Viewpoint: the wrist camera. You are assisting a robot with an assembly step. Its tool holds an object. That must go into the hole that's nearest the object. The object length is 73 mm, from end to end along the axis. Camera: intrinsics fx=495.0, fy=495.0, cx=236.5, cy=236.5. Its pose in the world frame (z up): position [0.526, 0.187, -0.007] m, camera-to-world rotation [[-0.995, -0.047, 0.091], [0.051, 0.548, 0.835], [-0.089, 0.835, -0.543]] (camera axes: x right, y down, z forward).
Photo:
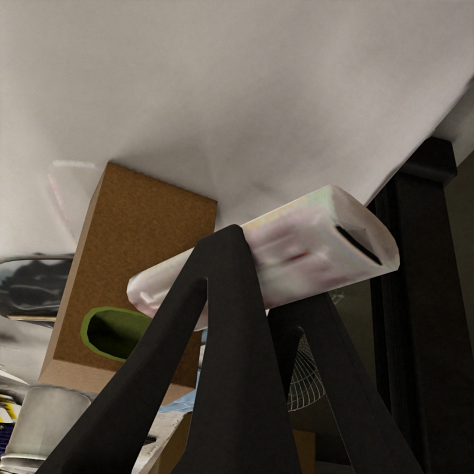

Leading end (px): [167, 303]
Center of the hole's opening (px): [134, 337]
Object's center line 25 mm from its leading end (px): [220, 283]
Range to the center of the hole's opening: 19.5 cm
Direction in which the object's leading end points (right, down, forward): [-0.71, 0.32, 0.63]
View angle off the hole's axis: 24°
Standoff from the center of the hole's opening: 36.5 mm
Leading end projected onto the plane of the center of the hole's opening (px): [133, 337]

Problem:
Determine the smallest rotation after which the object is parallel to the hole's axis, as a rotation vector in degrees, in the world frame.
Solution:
[0, 0, 18]

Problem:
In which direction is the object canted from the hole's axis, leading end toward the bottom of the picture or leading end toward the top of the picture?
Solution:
Up

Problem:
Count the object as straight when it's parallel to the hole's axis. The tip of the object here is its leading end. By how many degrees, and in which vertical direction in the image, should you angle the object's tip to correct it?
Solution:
2° down

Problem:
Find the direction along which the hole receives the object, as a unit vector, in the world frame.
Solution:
[0.50, 0.86, 0.00]
